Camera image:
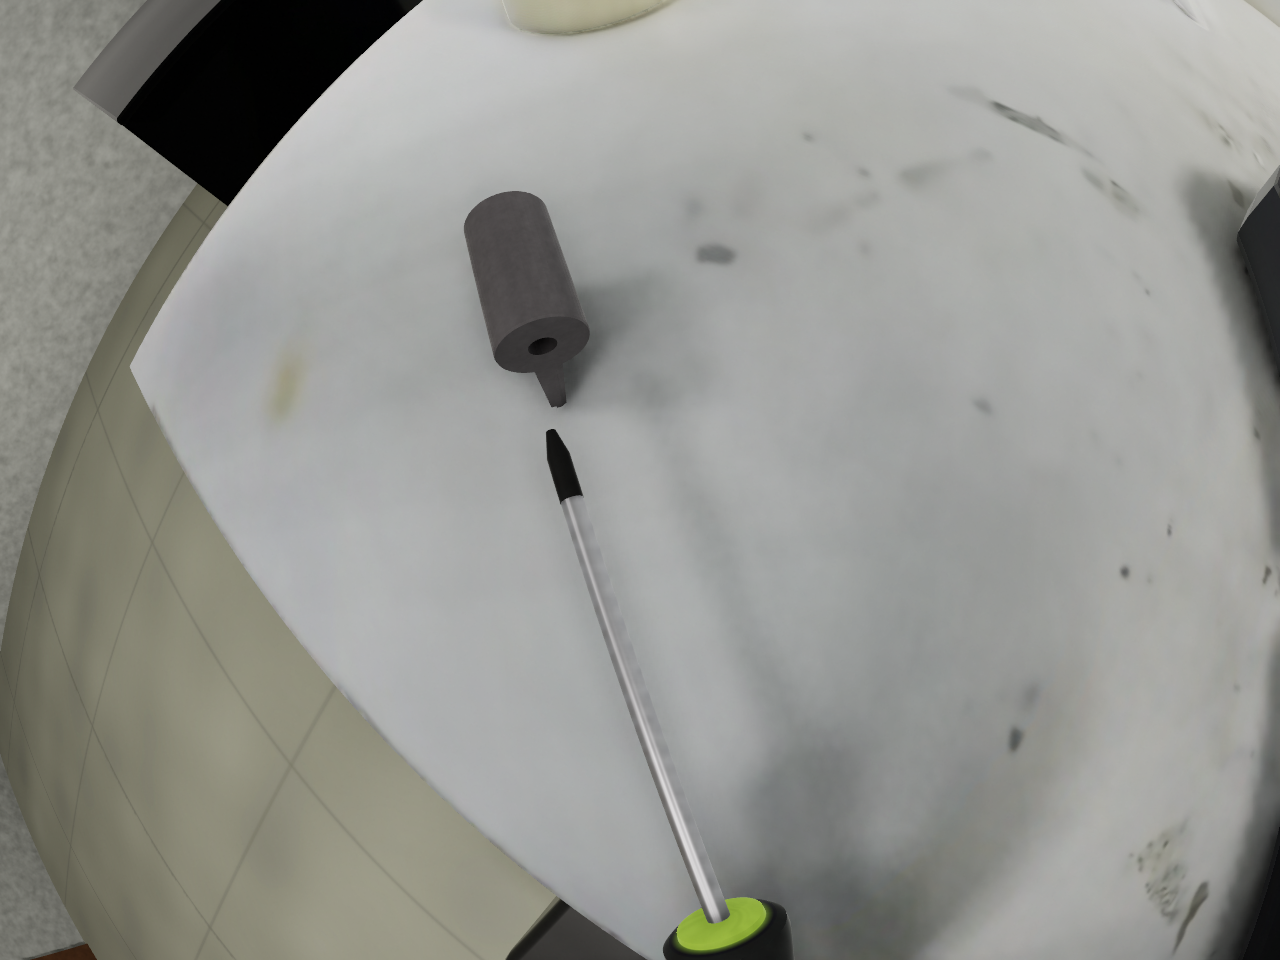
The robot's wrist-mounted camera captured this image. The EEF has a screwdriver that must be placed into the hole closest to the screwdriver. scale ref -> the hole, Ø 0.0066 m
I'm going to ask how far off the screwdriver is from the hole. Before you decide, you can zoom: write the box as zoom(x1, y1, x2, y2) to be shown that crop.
zoom(380, 300, 710, 630)
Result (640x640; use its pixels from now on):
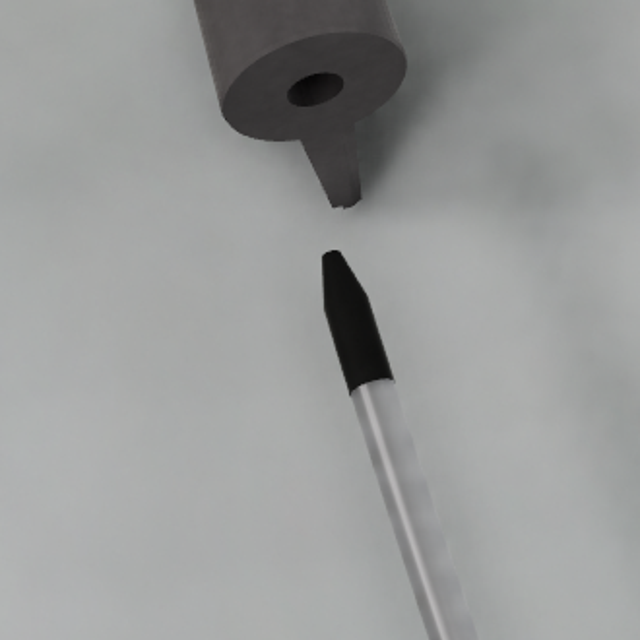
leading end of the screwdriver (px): [329, 250]
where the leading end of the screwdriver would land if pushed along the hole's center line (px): [278, 76]
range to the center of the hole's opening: 12.6 cm
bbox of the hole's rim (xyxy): [286, 72, 344, 106]
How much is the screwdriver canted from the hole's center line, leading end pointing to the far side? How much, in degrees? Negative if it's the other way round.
1
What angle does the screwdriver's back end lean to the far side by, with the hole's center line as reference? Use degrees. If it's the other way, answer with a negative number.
-1
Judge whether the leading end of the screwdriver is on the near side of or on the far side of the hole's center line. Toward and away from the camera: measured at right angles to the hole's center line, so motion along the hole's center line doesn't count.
near side
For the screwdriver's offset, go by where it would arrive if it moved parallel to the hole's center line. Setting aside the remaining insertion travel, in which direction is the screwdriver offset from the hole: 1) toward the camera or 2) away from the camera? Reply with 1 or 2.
1
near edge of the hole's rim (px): [311, 74]
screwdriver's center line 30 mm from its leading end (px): [420, 537]
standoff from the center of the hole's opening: 21.4 mm
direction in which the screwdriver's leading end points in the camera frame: [-0.32, -0.90, 0.28]
